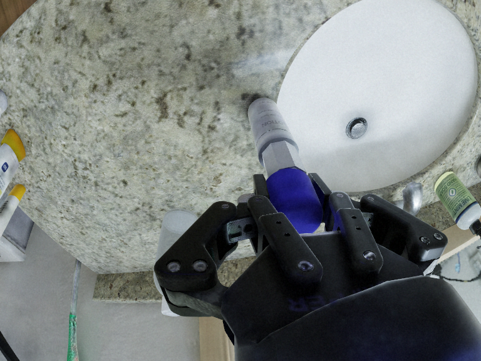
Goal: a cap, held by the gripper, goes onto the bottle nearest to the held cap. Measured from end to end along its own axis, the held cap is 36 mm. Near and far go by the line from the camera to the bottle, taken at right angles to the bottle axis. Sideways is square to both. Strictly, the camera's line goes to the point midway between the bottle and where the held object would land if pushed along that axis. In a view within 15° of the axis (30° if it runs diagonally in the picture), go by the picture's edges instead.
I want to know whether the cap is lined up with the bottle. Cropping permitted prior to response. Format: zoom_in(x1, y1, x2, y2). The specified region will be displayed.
zoom_in(230, 140, 330, 240)
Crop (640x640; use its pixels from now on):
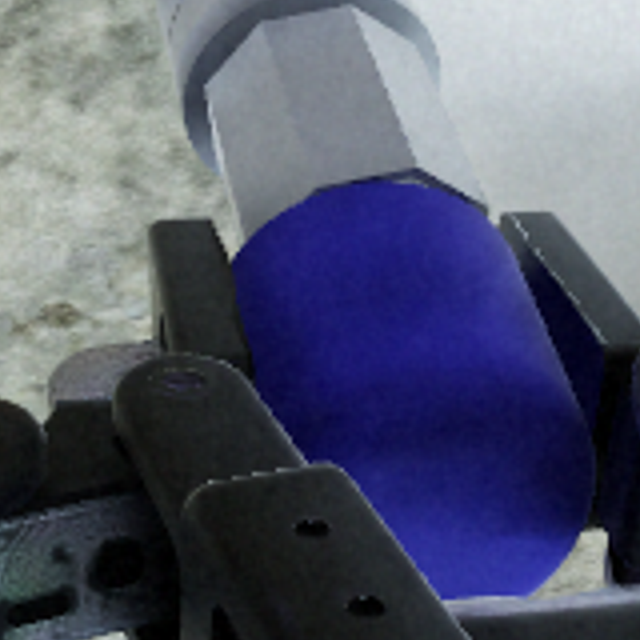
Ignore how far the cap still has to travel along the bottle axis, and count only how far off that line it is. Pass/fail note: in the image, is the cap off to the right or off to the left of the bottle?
Off to the left
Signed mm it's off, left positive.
2.5 mm
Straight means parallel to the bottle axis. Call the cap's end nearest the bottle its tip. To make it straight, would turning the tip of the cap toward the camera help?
Yes
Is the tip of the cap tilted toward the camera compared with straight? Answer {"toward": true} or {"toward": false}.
{"toward": false}
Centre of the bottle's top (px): [373, 269]
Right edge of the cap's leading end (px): [518, 269]
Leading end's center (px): [367, 320]
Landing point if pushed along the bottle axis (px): [351, 272]
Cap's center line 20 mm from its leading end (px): [401, 435]
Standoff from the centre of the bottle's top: 7.9 mm
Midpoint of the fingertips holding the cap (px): [349, 289]
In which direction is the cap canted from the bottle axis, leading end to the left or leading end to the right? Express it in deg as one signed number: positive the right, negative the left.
1
